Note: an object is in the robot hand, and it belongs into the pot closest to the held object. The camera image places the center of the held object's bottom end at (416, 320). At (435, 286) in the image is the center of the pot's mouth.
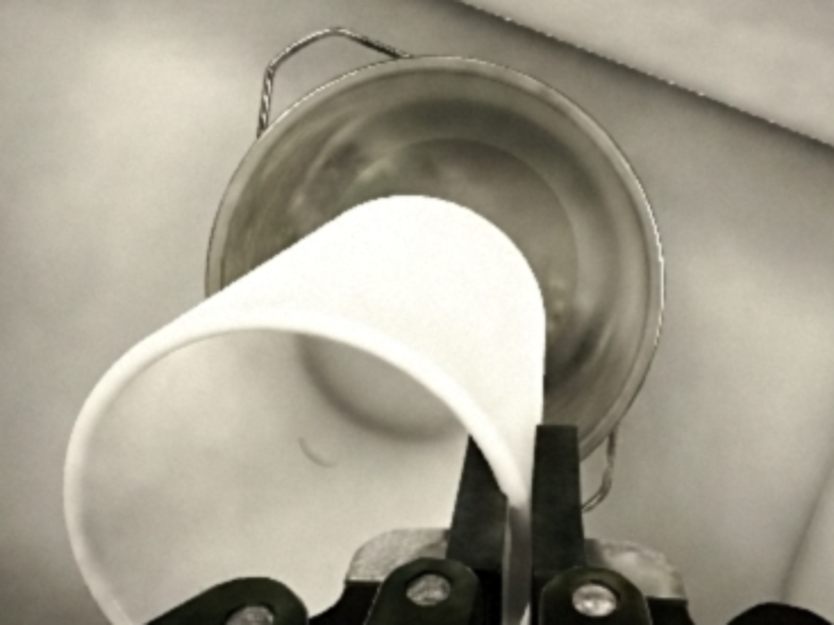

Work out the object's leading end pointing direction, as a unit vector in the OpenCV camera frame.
[0.11, -0.25, 0.96]
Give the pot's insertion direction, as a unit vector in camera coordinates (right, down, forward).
[0.00, -0.02, 1.00]
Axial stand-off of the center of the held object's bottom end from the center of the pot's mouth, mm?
Can't tell exactly from nearly end-on: about 0 to 17 mm. A look from the side would settle it.
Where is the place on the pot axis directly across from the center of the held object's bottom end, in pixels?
(431, 290)
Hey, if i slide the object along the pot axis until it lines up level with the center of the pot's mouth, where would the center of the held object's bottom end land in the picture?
(420, 315)
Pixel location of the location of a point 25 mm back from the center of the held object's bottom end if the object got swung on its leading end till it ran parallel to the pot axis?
(403, 338)
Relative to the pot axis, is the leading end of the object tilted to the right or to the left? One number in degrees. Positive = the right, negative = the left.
6
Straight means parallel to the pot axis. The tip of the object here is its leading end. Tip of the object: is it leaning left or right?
Right.
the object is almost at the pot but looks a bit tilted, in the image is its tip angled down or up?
its tip is angled up.
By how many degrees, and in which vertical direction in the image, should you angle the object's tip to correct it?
13° down
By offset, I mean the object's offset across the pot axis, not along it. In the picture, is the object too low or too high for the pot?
It's too low in the picture.
